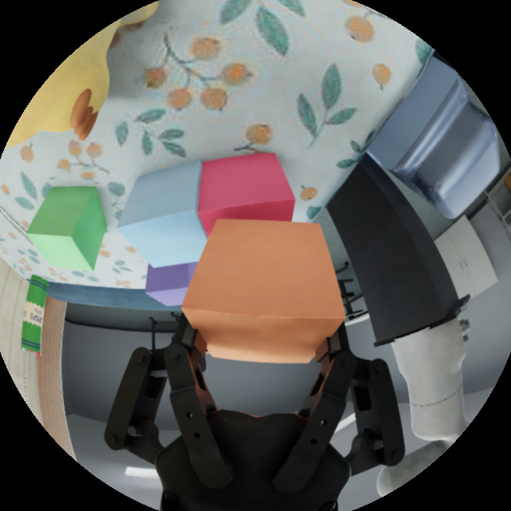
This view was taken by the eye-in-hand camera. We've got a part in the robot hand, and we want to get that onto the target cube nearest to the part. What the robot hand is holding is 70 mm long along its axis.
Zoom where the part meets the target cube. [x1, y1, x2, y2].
[130, 140, 360, 370]
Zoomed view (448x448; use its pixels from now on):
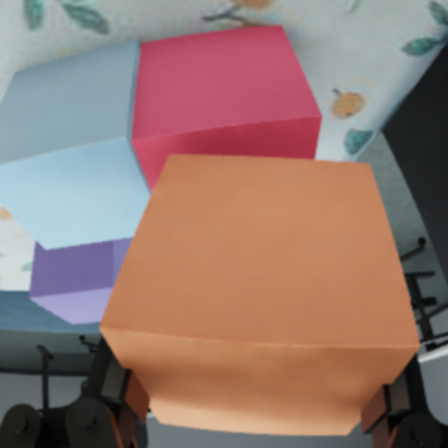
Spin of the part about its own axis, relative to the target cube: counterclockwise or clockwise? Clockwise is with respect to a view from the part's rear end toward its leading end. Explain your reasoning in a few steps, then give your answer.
Across its leading end, its midline runs from (180, 227) to (351, 235)
Matched to the target cube, that would run from (180, 229) to (352, 233)
So it's rolled about 2° clockwise
=> clockwise
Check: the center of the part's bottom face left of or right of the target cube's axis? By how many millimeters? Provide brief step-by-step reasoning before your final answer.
Leading end at (266, 231), target cube at (233, 184)
Gap along the axis ≈ 24.6 mm
Pushed straight on, it lands at (256, 182)
Its miss has a component of 22.6 px right
Scale that way ≈ 2.31 px/mm
Offset = 22.6 / 2.31 = 9.8 mm
=> 9.8 mm right
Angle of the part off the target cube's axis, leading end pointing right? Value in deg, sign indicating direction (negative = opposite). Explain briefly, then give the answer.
Leading end at (266, 231)
50 mm back along its center line: (259, 342)
If it were straight, that would be at (290, 355)
The difference has a component of 28.0 px left
At about 3.05 px/mm, that's 28.0 / 3.05 = 9.2 mm
Its rear end leans asin(9.2 / 50) = 11° that way, so its leading end points right
=> 11
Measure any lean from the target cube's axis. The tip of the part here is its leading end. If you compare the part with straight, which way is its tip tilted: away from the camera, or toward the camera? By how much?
Away from the camera, 19 degrees
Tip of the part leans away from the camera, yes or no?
Yes
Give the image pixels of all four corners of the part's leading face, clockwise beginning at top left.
(169, 153), (369, 162), (336, 288), (189, 280)
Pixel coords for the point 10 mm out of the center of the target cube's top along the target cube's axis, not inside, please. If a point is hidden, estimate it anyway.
(236, 203)
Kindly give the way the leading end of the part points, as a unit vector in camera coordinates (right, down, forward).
[0.08, -0.68, 0.73]
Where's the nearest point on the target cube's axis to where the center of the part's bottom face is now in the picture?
(241, 233)
